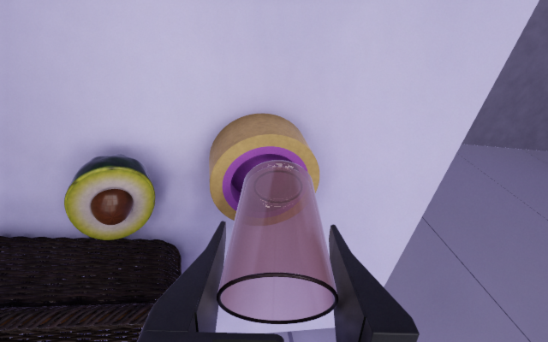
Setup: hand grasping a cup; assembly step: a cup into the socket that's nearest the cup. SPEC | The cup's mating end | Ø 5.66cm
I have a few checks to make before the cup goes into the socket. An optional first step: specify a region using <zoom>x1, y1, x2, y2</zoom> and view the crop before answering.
<zoom>190, 72, 460, 342</zoom>
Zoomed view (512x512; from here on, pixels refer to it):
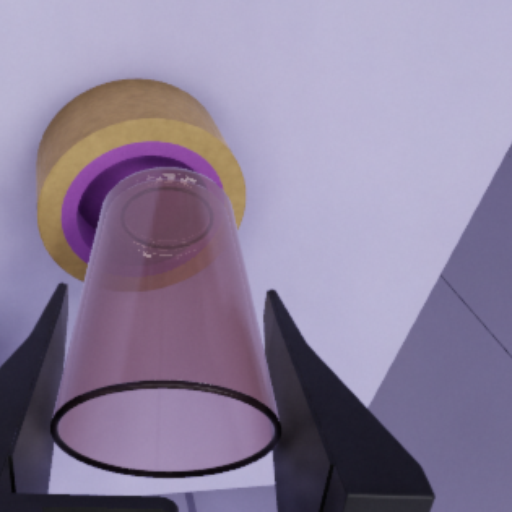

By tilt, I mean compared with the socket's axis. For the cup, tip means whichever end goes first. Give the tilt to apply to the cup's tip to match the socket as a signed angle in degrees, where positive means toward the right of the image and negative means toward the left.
-13.6°

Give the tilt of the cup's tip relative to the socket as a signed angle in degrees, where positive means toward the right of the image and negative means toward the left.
+13.6°

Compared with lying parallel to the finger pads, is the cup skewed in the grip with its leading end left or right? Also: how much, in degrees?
right, 0.4°

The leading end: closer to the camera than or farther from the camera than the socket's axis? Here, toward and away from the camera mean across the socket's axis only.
closer

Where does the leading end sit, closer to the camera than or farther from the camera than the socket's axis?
closer

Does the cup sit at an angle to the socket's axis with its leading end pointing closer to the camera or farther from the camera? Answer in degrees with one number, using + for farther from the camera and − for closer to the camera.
-9.5

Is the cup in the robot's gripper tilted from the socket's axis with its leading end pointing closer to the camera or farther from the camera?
closer

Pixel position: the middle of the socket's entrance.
[144, 214]

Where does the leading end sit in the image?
[167, 208]

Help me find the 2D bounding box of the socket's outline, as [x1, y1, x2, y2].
[76, 155, 210, 265]

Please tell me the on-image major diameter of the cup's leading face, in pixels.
122 px

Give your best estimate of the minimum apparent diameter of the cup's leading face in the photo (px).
82 px

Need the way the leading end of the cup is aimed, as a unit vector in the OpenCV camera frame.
[0.02, -0.71, 0.70]

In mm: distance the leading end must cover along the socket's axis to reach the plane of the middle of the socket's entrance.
7.3 mm

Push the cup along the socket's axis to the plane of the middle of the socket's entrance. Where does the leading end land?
[163, 199]

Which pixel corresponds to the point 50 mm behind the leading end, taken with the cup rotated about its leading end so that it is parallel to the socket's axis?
[194, 291]
